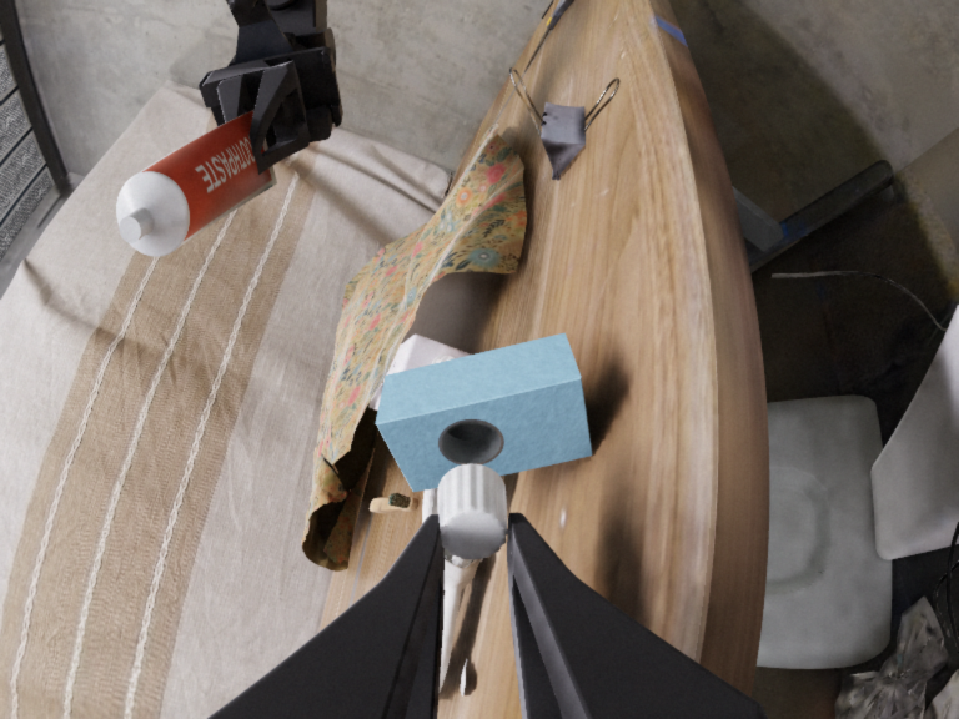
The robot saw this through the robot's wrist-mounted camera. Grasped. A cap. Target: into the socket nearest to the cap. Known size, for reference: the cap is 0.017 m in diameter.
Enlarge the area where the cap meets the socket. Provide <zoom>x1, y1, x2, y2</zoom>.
<zoom>240, 290, 590, 640</zoom>
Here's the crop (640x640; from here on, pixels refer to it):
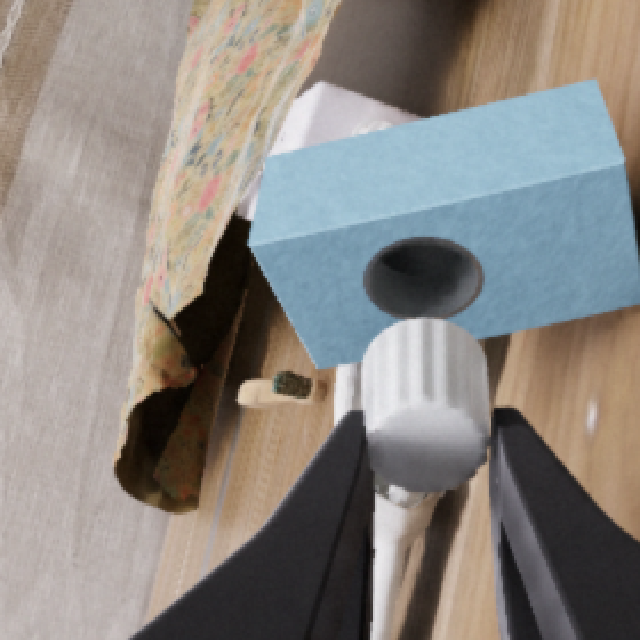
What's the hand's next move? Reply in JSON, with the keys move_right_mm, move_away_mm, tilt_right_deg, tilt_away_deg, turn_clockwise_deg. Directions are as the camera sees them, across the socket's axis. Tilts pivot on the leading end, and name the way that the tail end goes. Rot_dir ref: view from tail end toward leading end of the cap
{"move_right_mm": 0.3, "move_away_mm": 9.7, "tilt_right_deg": 0, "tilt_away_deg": 17, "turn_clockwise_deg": 0}
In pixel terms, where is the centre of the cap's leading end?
x=424, y=369
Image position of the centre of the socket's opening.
x=423, y=281
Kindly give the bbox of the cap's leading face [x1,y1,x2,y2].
[362, 316, 486, 419]
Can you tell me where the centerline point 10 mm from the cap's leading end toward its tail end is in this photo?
x=426, y=412
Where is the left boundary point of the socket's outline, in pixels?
x=369, y=282
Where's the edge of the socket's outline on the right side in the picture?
x=478, y=279
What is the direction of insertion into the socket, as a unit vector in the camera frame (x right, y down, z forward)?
[-0.04, -0.56, 0.83]
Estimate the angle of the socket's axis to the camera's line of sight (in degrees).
45
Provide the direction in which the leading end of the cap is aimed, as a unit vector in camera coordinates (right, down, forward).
[-0.03, -0.29, 0.96]
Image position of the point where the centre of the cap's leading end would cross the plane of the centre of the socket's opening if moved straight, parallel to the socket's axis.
x=420, y=238
